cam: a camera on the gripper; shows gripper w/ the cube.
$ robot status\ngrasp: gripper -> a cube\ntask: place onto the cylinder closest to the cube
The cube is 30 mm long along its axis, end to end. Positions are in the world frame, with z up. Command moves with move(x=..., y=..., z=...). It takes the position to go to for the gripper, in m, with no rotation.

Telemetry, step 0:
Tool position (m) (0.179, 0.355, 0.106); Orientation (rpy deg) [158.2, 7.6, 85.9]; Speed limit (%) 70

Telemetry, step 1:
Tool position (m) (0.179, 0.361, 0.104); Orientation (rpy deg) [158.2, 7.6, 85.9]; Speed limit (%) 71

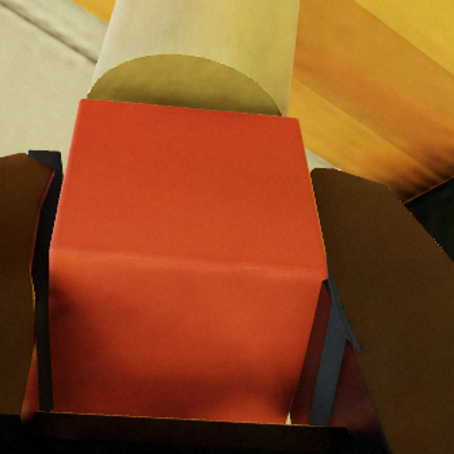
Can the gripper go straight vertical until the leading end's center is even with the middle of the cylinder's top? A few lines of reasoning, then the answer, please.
Now at (0.179, 0.361, 0.104)
Move by (0.000, 0.000, -0.008)
x: 0.179 + 0.000 = 0.179
y: 0.361 + 0.000 = 0.361
z: 0.104 - 0.008 = 0.096
So: move(x=0.179, y=0.361, z=0.096)
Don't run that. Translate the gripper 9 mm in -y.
move(x=0.179, y=0.352, z=0.104)
